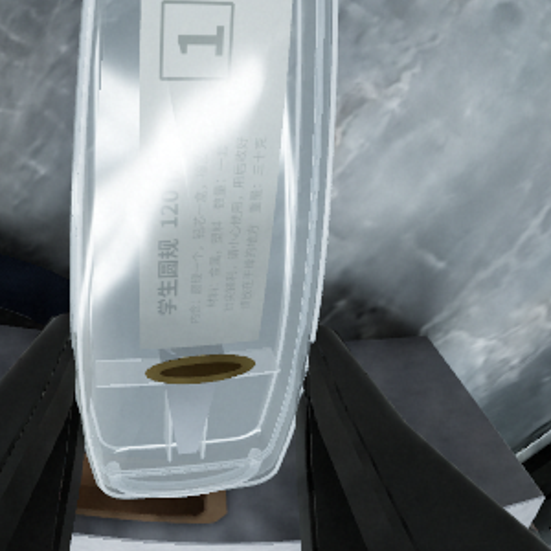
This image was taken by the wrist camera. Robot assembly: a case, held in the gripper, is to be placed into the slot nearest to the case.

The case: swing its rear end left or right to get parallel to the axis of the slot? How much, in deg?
0 degrees
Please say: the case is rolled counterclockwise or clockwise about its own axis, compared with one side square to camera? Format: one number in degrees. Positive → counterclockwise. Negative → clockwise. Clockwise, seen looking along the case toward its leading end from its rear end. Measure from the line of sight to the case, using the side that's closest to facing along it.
11
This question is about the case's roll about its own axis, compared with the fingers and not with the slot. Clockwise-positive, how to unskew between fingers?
+11°
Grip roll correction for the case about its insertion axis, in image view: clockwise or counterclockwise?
clockwise
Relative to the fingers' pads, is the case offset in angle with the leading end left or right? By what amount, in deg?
1 degree left
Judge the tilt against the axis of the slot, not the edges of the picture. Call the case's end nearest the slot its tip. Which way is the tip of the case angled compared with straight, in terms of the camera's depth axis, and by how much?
Away from the camera, 9°
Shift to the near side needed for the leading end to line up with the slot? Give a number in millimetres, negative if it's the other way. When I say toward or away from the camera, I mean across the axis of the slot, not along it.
-2
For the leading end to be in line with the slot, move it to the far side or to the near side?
far side
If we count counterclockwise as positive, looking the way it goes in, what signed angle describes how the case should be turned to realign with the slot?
-11°
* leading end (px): [184, 491]
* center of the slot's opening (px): [125, 486]
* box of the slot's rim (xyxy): [37, 454, 207, 517]
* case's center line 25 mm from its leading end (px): [187, 430]
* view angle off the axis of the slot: 42 degrees
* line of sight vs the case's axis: 33 degrees
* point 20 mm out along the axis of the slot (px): [122, 429]
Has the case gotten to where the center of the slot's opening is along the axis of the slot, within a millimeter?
yes
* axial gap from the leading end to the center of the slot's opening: 0 mm
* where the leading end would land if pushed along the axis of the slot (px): [184, 492]
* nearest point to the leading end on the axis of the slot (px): [125, 485]
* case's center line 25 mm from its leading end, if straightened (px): [187, 417]
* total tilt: 9 degrees
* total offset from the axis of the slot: 14 mm
